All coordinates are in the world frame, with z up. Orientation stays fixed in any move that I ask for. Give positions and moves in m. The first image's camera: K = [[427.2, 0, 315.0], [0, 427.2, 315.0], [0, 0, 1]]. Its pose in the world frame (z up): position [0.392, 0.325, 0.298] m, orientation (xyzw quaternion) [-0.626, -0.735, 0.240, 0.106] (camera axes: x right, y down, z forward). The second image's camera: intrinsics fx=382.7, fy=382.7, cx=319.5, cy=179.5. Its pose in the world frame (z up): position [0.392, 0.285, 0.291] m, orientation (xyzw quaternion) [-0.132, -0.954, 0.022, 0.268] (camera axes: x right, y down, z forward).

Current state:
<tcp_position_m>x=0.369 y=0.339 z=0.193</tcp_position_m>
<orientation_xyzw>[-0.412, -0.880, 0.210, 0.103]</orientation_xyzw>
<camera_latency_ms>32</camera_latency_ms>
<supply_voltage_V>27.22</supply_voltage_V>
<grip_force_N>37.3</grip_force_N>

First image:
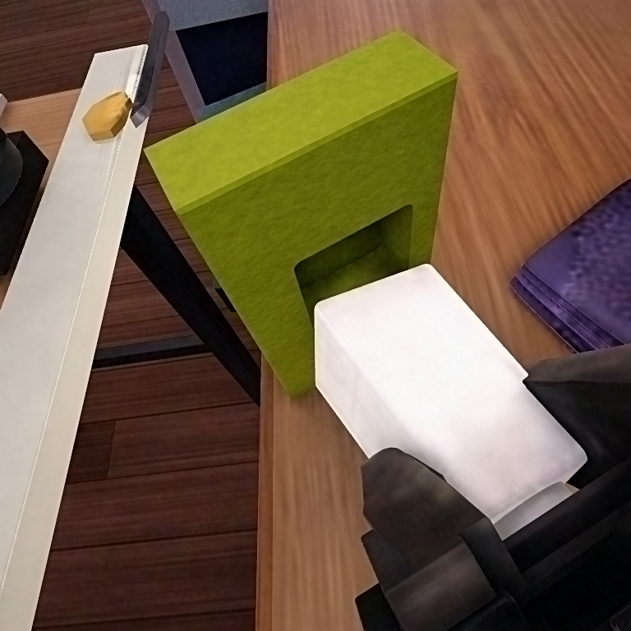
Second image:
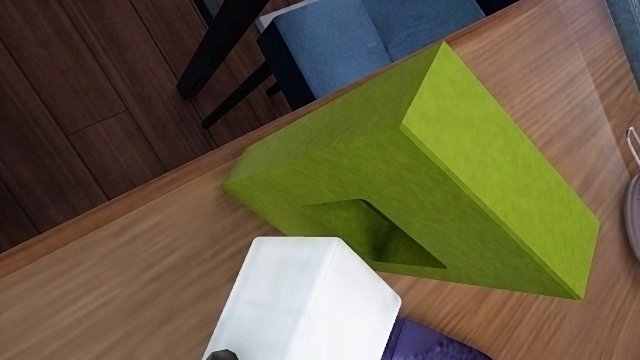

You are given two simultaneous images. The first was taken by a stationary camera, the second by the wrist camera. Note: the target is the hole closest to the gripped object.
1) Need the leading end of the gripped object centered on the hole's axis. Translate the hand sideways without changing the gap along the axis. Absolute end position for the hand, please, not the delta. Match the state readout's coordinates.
x=0.365 y=0.343 z=0.197

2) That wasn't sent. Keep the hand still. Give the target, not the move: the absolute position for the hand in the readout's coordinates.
x=0.369 y=0.339 z=0.193
